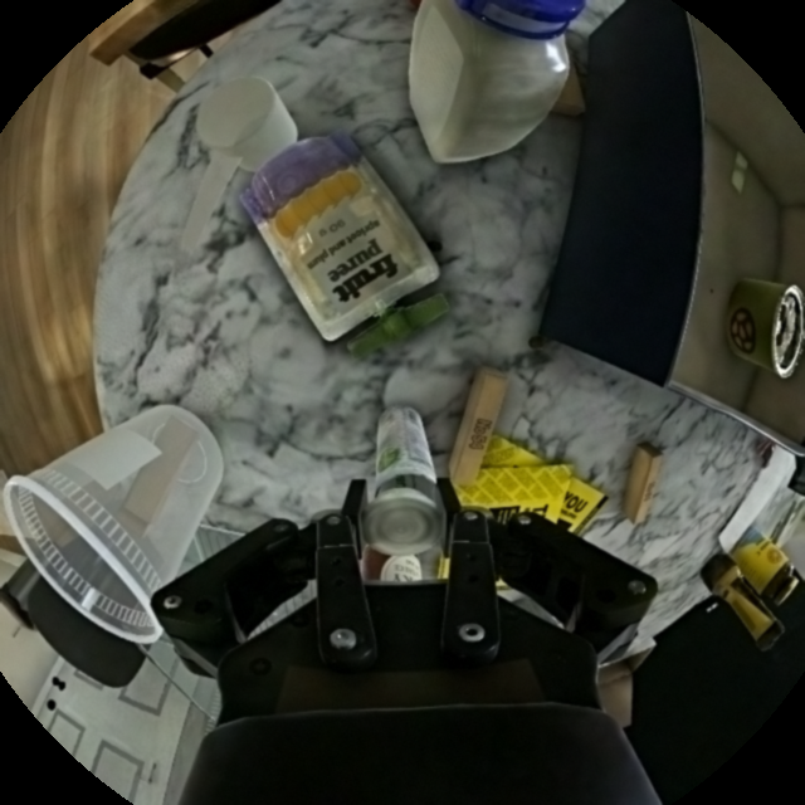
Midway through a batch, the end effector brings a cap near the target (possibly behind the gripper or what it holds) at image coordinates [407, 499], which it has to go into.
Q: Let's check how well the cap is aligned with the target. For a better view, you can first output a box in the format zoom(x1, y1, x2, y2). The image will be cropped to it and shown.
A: zoom(320, 430, 460, 570)
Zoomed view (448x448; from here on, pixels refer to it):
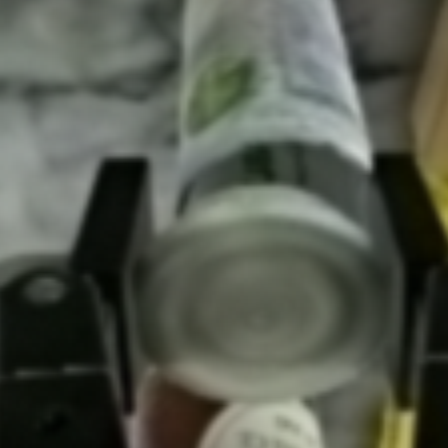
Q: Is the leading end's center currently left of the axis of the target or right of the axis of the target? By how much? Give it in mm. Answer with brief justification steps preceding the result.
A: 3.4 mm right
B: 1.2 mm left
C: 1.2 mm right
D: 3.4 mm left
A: Leading end at [259, 263], target at [281, 221]
Gap along the axis ≈ 8.5 mm
Pushed straight in, it lands at [257, 226]
Its miss has a component of 24.0 px left
Scale that way ≈ 7.0 px/mm
Offset = 24.0 / 7.0 = 3.4 mm
So: D
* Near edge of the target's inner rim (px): [274, 140]
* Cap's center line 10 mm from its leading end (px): [261, 314]
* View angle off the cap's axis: 41 degrees
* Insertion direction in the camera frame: [-0.05, -0.36, 0.93]
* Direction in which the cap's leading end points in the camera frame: [-0.03, -0.38, 0.93]
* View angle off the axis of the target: 38 degrees
